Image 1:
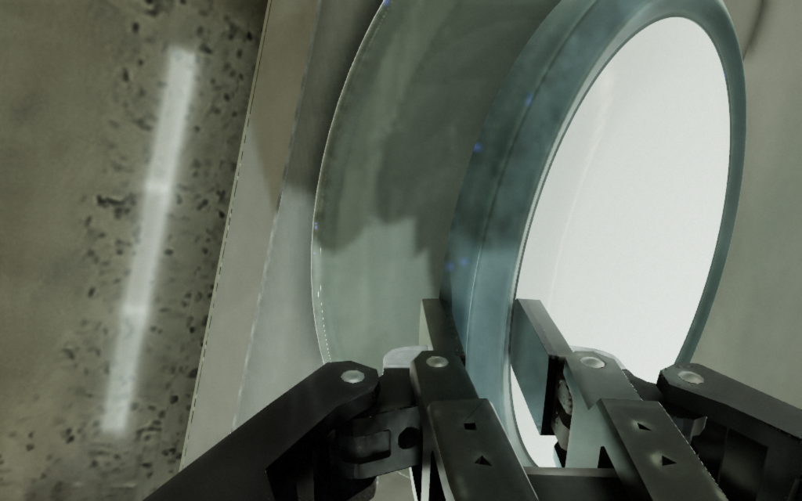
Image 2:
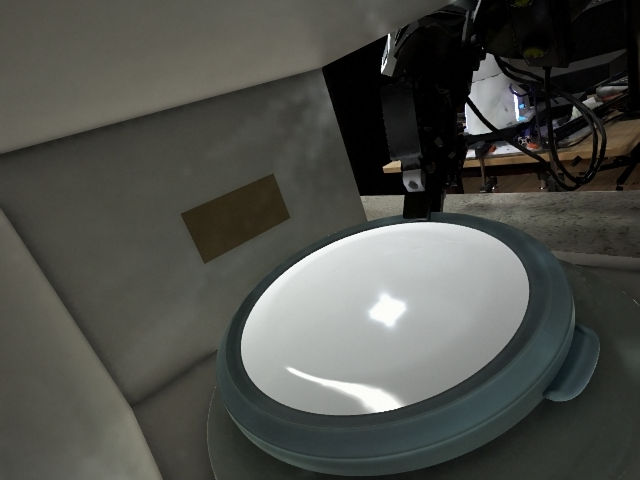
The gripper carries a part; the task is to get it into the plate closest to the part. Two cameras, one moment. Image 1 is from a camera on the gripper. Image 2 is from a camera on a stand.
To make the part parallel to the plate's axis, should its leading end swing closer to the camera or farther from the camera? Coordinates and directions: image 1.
Farther

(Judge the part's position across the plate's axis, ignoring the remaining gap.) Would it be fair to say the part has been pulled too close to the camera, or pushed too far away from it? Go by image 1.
pushed

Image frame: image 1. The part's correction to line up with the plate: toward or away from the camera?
Toward

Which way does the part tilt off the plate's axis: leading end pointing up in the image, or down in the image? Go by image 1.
Down
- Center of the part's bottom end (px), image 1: (614, 241)
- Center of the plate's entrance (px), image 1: (577, 208)
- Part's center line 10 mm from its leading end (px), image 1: (637, 247)
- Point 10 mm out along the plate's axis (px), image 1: (597, 213)
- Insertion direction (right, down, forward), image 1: [-0.63, -0.28, 0.72]
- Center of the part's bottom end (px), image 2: (381, 308)
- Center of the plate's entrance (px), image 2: (401, 335)
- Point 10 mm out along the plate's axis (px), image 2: (397, 323)
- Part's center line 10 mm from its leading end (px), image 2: (377, 296)
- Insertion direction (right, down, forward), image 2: [0.32, 0.89, 0.32]
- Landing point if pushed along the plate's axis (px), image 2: (389, 333)
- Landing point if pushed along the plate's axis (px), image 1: (573, 229)
